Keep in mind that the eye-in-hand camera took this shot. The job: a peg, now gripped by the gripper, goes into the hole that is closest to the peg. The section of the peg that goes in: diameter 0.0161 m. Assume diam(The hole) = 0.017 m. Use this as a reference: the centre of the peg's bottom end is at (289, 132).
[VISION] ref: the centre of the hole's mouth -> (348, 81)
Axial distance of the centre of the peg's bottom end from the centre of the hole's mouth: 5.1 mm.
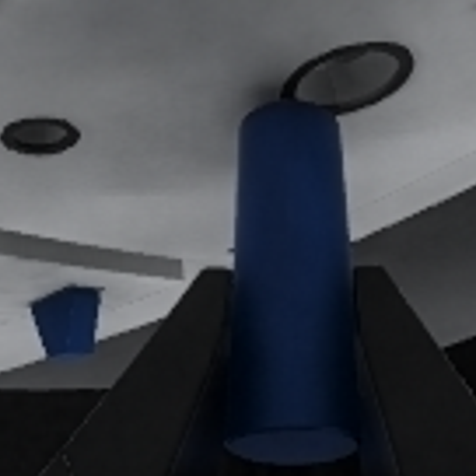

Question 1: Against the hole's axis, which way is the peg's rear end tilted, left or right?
Left

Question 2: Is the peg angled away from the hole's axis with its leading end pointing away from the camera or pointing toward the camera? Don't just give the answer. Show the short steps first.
If it were straight, the peg would be seen about 65° from end-on
It's seen about 49° from end-on
Its rear end leans 65 - 49 = 16° toward the camera, so its leading end points away from the camera
Answer: Away

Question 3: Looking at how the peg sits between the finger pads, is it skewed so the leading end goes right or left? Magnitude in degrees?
Left, 1°

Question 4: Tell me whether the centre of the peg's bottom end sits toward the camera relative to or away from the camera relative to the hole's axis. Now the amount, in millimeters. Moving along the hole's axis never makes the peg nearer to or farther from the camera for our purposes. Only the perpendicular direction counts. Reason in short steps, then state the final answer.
Leading end at (289, 132), hole at (348, 81)
Gap along the axis ≈ 5.1 mm
Pushed straight in, it lands at (282, 103)
Its miss has a component of 4.0 px away from the camera
Scale that way ≈ 2.92 px/mm
Offset = 4.0 / 2.92 = 1.4 mm
Answer: Away, 1.4 mm
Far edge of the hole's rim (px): (352, 105)
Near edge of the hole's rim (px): (343, 54)
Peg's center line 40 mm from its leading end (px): (292, 374)
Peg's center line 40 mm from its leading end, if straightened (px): (347, 385)
